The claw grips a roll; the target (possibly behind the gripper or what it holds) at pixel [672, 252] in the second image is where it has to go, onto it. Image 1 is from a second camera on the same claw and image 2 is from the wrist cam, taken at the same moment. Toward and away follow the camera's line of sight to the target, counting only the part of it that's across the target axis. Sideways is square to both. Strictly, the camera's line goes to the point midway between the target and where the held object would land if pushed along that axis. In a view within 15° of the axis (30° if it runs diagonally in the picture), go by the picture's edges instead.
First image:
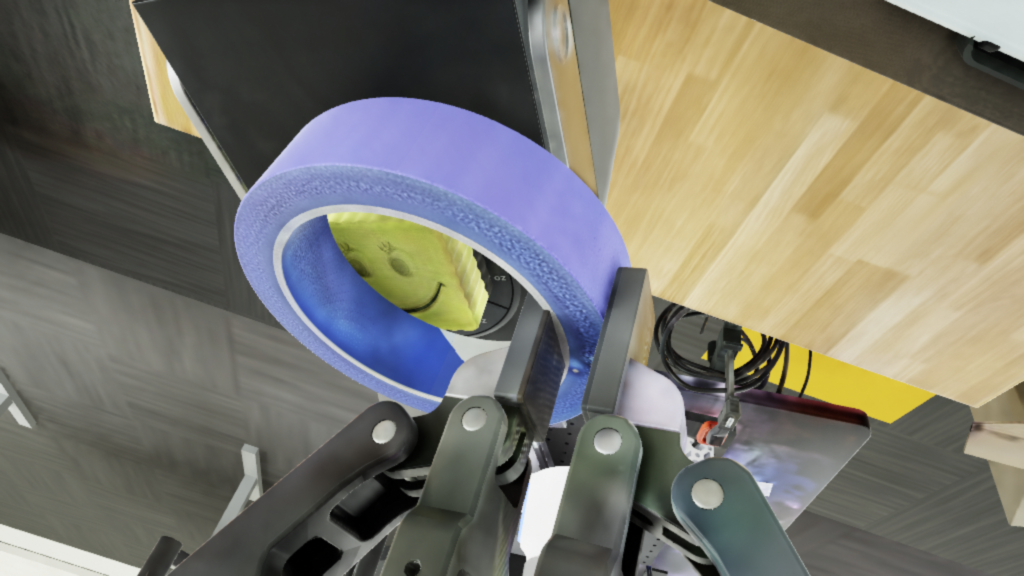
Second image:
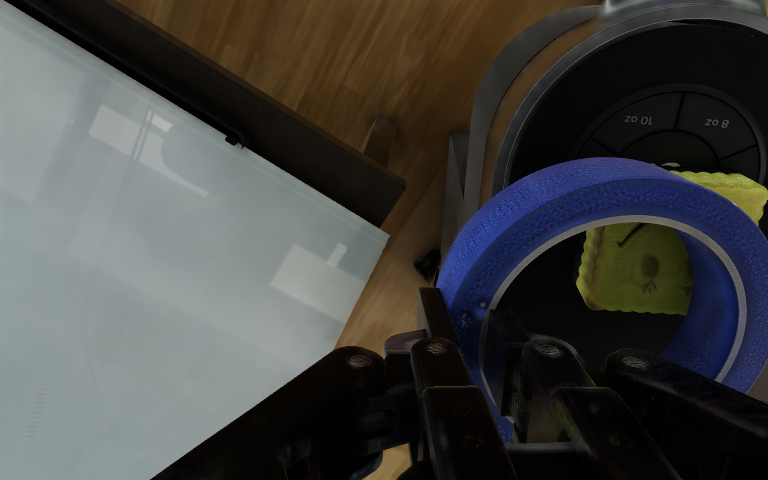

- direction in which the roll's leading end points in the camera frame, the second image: [-0.03, -0.36, 0.93]
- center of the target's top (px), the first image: (389, 280)
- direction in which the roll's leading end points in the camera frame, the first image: [0.30, -0.74, 0.60]
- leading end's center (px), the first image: (451, 257)
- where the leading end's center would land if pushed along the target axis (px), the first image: (459, 237)
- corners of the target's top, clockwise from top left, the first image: (287, 223), (438, 217), (482, 332), (350, 329)
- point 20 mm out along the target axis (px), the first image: (366, 326)
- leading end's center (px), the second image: (580, 304)
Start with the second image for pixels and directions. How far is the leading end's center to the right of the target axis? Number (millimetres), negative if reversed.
-34
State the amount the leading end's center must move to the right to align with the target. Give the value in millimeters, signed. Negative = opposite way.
+34
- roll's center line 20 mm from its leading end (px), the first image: (424, 311)
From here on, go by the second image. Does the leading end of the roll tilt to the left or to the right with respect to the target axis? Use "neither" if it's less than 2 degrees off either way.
left
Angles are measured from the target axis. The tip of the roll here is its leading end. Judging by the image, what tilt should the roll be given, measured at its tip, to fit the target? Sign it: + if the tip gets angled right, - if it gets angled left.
6°
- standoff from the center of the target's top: 8 mm
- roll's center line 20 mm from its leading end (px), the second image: (605, 334)
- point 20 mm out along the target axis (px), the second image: (700, 280)
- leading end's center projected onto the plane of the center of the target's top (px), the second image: (574, 291)
